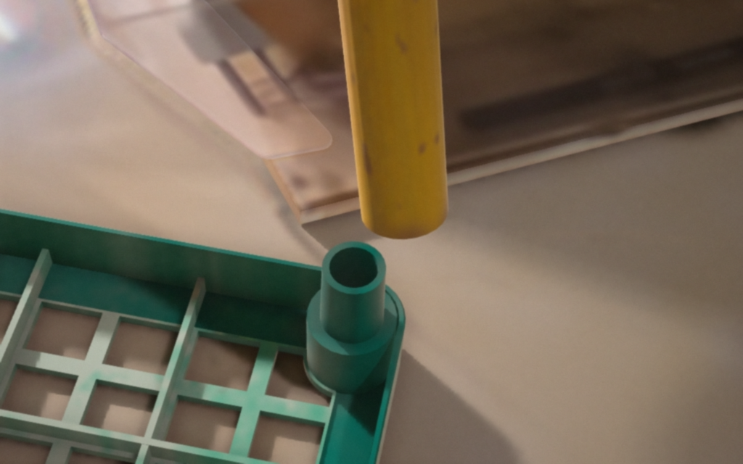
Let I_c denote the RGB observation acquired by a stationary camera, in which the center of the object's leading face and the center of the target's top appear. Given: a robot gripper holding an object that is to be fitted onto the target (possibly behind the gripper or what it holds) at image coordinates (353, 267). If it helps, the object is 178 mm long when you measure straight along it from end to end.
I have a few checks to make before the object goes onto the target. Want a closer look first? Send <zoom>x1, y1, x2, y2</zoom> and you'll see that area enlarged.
<zoom>260, 0, 680, 420</zoom>
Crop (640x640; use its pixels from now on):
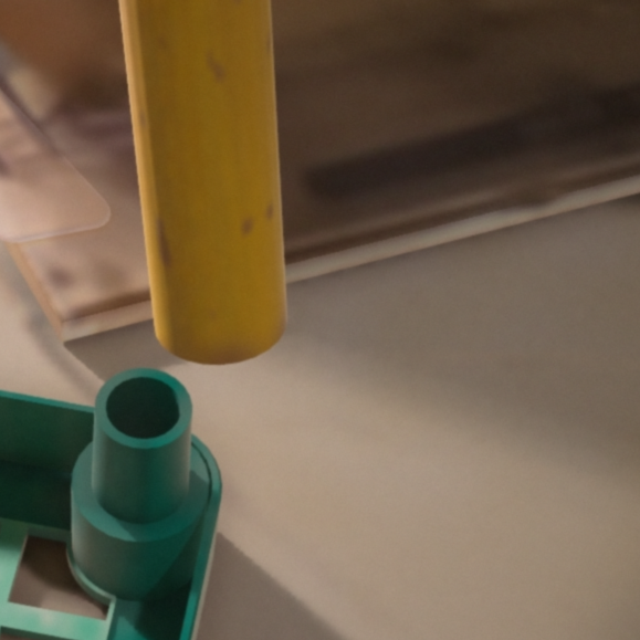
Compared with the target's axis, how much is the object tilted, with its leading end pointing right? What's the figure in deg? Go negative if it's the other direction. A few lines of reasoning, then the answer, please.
Leading end at [220, 322]
50 mm back along its center line: [196, 24]
If it were straight, that would be at [242, 82]
The difference has a component of 49.4 px left
At about 7.78 px/mm, that's 49.4 / 7.78 = 6.3 mm
Its rear end leans asin(6.3 / 50) = 7° that way, so its leading end points right
Answer: 7
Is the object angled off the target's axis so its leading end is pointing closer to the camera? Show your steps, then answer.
If it were straight, the object would be seen about 37° from end-on
It's seen about 51° from end-on
Its rear end leans 51 - 37 = 14° farther from the camera, so its leading end points closer to the camera
Answer: Yes
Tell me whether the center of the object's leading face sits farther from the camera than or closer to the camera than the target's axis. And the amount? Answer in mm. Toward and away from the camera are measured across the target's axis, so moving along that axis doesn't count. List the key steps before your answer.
Leading end at [220, 322], target at [143, 407]
Gap along the axis ≈ 26.8 mm
Pushed straight on, it lands at [211, 424]
Its miss has a component of 12.4 px closer to the camera
Scale that way ≈ 5.2 px/mm
Offset = 12.4 / 5.2 = 2.4 mm
Answer: Closer, 2.4 mm
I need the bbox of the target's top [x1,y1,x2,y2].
[94, 368, 192, 448]
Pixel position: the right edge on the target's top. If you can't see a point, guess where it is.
[192, 411]
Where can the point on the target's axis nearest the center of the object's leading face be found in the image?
[147, 304]
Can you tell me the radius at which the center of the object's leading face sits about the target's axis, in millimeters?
11.1 mm
